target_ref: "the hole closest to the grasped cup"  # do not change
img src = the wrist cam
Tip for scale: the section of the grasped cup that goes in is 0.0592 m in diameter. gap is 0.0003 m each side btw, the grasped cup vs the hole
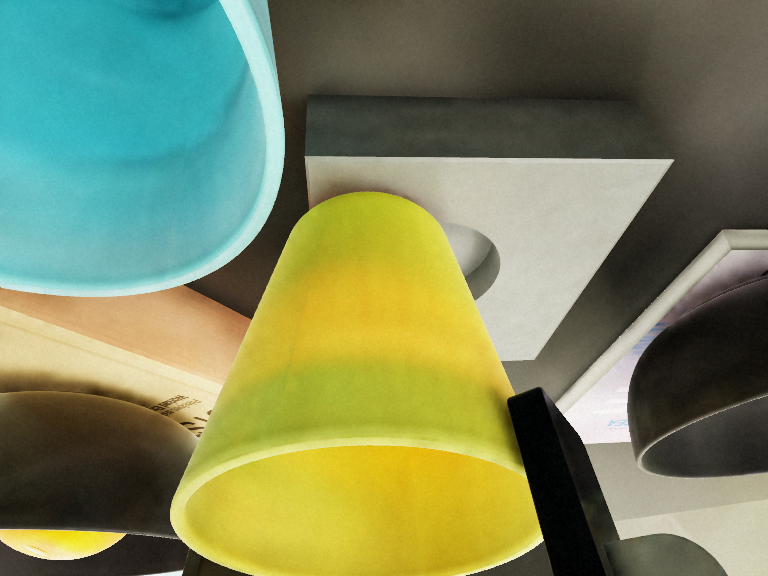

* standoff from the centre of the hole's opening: 6 mm
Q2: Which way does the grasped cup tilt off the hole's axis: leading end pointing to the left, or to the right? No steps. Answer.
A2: right
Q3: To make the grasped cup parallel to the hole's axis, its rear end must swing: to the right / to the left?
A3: right
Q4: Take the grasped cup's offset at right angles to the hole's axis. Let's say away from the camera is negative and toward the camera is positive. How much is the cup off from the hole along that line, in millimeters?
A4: +21 mm
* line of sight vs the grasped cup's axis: 40°
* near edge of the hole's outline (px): (420, 222)
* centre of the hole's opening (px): (422, 276)
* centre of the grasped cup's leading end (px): (368, 260)
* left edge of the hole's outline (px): (344, 285)
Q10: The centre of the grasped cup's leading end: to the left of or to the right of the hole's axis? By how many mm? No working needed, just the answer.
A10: 19 mm left
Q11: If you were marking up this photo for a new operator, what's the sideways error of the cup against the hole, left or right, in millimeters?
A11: Left, 19 mm
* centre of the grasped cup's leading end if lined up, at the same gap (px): (424, 289)
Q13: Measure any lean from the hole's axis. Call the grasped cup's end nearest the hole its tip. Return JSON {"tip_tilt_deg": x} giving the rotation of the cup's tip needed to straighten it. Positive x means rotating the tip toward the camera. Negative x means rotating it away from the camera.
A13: {"tip_tilt_deg": 11}
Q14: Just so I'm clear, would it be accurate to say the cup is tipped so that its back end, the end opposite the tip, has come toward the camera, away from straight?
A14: Yes
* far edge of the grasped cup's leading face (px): (376, 315)
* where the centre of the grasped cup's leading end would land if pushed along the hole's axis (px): (367, 247)
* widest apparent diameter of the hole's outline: 157 px
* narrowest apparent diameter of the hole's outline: 95 px
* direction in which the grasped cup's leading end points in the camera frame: [-0.02, -0.69, 0.72]
